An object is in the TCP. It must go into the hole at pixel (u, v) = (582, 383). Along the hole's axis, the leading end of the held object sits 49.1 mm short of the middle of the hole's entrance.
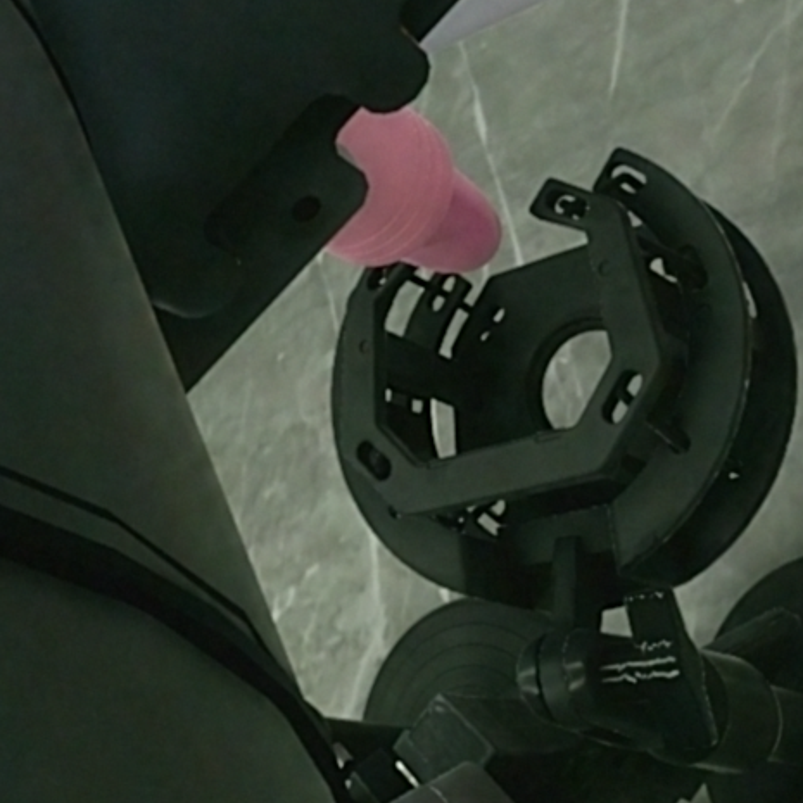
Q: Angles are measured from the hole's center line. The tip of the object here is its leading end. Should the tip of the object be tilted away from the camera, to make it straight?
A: No

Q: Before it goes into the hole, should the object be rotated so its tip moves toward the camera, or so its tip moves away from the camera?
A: It should be rotated so its tip moves toward the camera.

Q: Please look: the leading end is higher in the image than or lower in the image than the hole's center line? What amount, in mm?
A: higher, 16.2 mm

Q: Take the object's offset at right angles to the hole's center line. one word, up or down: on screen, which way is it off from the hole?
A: up

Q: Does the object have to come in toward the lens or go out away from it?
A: in

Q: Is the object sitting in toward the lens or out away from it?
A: out

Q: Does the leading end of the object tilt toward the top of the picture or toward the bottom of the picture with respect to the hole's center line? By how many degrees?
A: up, 1.2°
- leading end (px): [470, 237]
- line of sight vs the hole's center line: 32.5°
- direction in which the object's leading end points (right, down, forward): [0.57, 0.36, 0.74]
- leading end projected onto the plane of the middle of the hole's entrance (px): [580, 305]
